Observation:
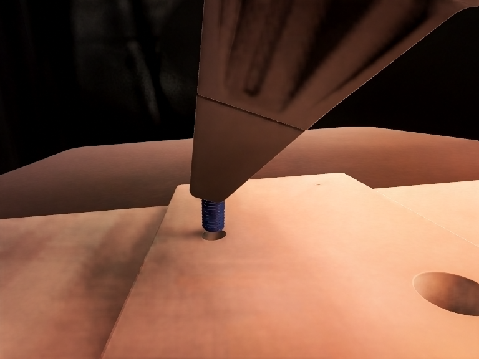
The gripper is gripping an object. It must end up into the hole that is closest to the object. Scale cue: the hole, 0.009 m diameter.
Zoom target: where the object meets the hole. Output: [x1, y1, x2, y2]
[160, 160, 260, 260]
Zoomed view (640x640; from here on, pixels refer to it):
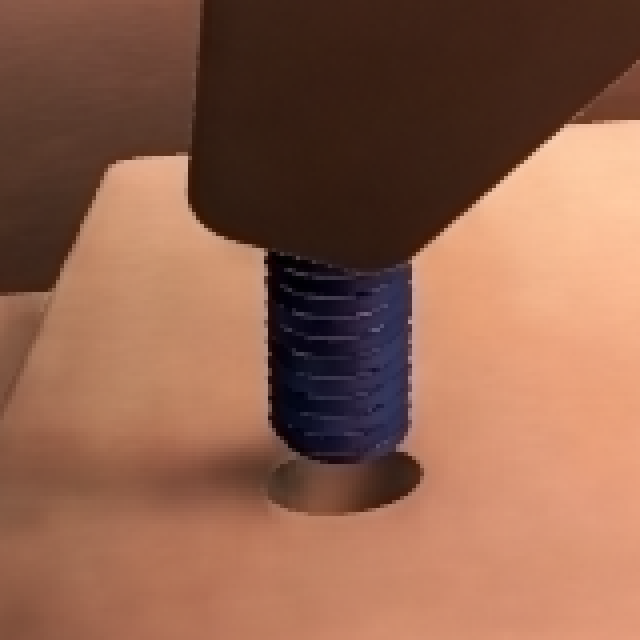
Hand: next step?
Tilt the object's tail end 4° to the left and 13° further from the camera, pivoting on its lower end. Then guide it straight in.
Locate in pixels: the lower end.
(339,423)
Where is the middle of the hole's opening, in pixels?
(343,477)
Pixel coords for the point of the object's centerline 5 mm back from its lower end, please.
(339,351)
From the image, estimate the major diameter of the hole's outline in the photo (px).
155 px
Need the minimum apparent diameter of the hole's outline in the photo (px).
65 px
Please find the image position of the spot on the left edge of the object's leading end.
(268,427)
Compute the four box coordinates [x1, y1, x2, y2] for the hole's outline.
[265, 444, 420, 511]
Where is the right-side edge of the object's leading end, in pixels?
(410,419)
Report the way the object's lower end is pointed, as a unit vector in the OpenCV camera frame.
[-0.04, 0.88, 0.47]
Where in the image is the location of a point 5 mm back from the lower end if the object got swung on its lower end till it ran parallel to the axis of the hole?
(332,342)
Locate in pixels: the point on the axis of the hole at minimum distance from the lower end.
(338,422)
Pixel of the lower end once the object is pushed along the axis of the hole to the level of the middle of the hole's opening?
(344,477)
